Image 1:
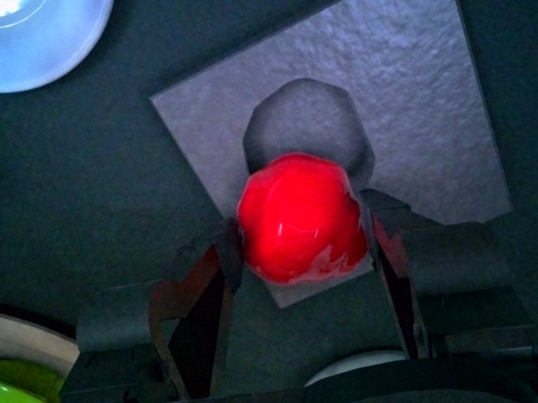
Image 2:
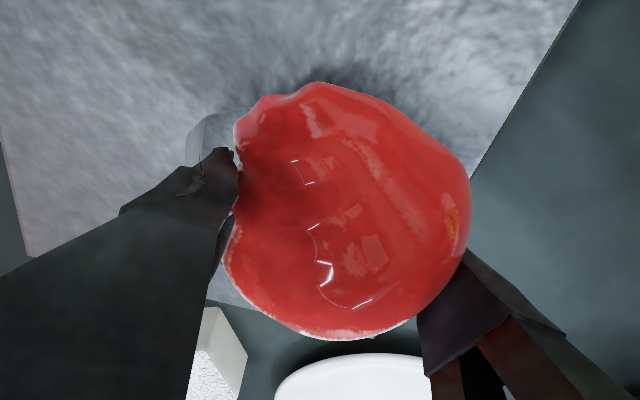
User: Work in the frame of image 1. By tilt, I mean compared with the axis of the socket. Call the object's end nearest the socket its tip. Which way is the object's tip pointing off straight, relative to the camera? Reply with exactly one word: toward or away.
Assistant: away

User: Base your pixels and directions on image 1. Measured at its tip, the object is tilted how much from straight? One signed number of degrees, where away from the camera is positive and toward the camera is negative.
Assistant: +3°

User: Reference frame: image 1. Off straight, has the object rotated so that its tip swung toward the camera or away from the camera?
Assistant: Away from the camera

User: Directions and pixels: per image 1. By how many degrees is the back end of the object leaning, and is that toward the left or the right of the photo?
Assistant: 7°, toward the left.

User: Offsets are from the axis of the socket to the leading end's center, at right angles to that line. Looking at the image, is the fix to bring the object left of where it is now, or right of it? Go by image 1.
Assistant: The fix is to bring it right.

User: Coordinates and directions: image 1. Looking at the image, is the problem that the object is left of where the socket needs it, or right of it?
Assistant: It's left of it.

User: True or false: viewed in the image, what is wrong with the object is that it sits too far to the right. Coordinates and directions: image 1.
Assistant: False

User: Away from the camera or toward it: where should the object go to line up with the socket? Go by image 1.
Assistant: Toward it
